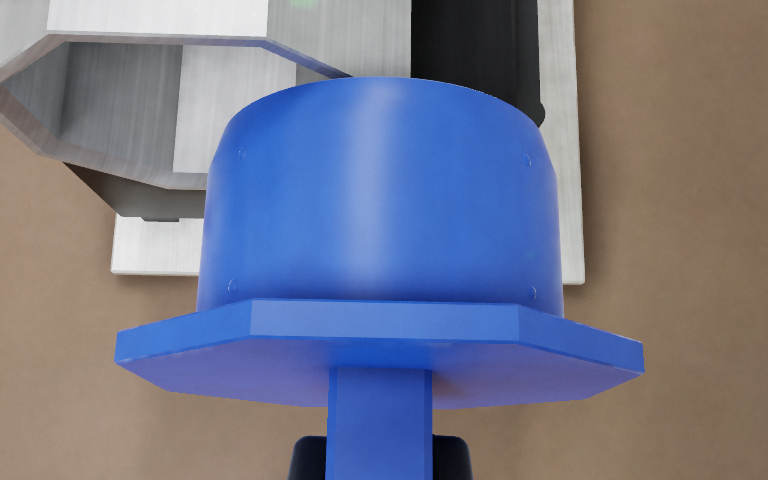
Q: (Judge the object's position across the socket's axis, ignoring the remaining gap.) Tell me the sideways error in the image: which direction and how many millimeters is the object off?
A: Right, 26 mm
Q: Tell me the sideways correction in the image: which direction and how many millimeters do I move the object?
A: Left, 26 mm
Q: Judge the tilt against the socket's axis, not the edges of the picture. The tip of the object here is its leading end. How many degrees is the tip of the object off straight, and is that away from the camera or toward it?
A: 4°, away from the camera
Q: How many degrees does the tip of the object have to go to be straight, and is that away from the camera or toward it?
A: 4°, toward the camera
